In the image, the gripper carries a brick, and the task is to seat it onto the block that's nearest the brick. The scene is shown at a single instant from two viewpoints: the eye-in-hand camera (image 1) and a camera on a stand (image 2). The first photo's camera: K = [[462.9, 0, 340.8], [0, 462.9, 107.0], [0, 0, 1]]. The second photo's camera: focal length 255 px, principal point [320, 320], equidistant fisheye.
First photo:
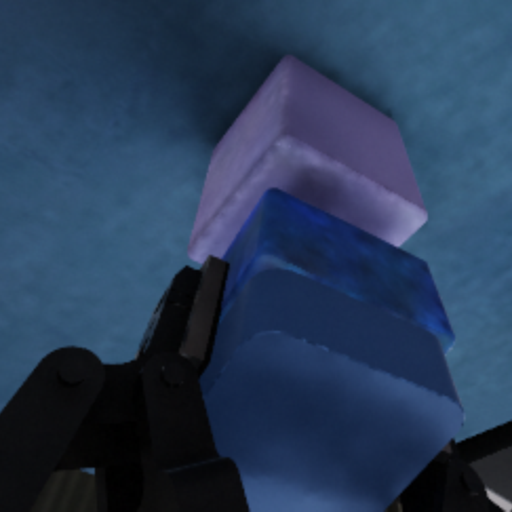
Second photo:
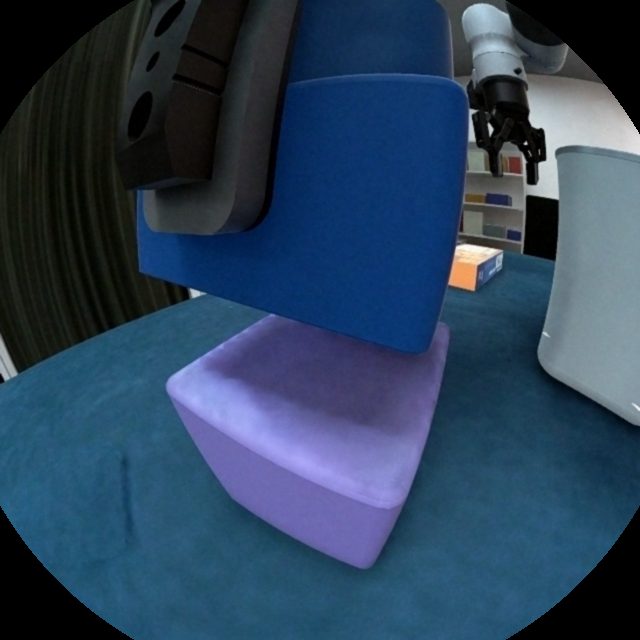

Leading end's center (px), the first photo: [305, 294]
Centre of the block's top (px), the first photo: [307, 240]
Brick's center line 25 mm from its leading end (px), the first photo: [305, 355]
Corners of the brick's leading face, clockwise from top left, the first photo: [269, 183], [432, 263], [334, 384], [178, 324]
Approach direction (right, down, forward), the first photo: [-0.08, -0.51, 0.86]
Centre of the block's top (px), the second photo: [319, 350]
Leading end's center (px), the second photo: [310, 267]
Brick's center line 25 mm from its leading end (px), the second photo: [320, 171]
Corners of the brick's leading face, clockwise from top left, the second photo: [135, 272], [279, 244], [436, 274], [429, 362]
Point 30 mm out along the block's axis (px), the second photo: [309, 246]
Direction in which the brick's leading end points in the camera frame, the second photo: [-0.10, 0.91, 0.40]
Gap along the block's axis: 24 mm
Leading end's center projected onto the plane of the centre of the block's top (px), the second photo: [318, 348]
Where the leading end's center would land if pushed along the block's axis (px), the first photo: [304, 241]
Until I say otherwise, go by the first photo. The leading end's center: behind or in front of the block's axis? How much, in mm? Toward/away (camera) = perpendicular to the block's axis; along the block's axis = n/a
0 mm
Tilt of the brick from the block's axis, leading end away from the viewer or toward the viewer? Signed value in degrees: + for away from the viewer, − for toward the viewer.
10.4
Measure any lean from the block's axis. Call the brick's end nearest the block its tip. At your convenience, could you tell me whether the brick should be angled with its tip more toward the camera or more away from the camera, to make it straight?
Toward
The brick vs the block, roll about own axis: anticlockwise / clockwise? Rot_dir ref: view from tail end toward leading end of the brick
Anticlockwise
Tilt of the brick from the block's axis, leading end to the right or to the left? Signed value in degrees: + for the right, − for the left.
0.1
